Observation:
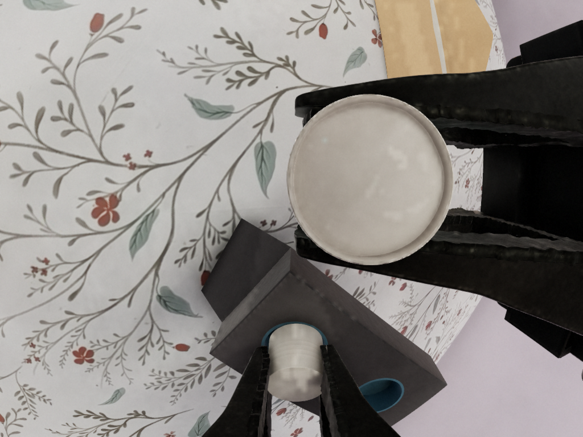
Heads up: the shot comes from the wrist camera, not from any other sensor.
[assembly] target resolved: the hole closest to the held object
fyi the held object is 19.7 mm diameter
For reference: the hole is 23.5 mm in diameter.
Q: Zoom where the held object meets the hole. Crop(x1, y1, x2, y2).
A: crop(210, 260, 370, 420)
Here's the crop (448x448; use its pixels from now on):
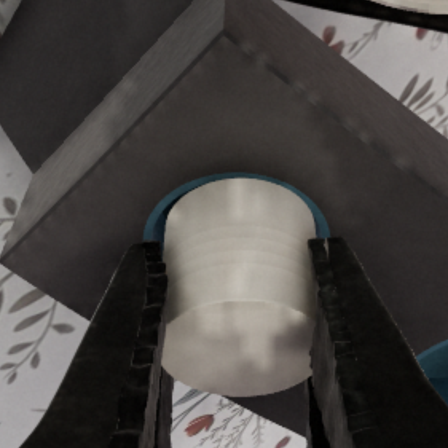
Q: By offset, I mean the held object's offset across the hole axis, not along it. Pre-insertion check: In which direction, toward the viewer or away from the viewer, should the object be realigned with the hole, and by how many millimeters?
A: Away from the viewer, 4.5 mm
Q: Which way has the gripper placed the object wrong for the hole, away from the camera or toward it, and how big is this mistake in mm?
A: Toward the camera, 4.5 mm.
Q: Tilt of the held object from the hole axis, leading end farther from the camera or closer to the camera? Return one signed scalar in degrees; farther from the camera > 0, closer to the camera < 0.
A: -7.3
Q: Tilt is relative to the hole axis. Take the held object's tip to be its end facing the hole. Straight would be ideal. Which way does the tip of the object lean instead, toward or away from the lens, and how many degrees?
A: Toward the lens, 7.3°
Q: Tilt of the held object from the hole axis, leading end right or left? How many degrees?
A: 0.9 degrees left
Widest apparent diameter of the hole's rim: 171 px
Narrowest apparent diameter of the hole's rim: 128 px
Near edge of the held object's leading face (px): [240, 177]
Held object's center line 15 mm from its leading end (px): [241, 317]
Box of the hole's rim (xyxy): [151, 180, 322, 308]
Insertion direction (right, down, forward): [0.02, -0.23, 0.97]
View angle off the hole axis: 39.3 degrees
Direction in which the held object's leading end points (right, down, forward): [0.00, -0.35, 0.94]
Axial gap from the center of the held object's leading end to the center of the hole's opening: 0.0019 m
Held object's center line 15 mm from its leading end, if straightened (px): [239, 307]
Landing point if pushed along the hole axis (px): [240, 223]
